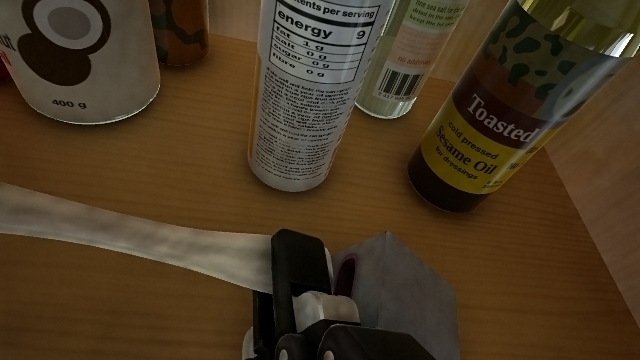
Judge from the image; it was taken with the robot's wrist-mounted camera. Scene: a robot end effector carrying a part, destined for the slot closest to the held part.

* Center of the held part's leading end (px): (327, 273)
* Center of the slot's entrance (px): (344, 282)
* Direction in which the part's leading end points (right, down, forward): [0.78, 0.26, 0.56]
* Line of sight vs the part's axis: 51°
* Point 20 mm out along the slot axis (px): (308, 256)
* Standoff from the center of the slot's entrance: 5.6 mm
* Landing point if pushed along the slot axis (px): (337, 280)
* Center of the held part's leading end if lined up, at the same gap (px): (334, 275)
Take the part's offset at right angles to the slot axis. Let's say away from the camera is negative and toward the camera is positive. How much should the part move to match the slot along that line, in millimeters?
+5.4 mm
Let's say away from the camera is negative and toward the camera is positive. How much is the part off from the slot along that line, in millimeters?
-5.4 mm
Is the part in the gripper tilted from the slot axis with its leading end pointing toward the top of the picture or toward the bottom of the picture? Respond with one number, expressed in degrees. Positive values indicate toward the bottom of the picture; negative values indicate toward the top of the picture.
-21
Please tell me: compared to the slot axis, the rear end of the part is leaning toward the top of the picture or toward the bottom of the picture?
Down
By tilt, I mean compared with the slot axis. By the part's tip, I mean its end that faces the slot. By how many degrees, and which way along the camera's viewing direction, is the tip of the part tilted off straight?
11° away from the camera
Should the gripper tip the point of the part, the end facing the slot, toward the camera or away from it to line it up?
Toward the camera
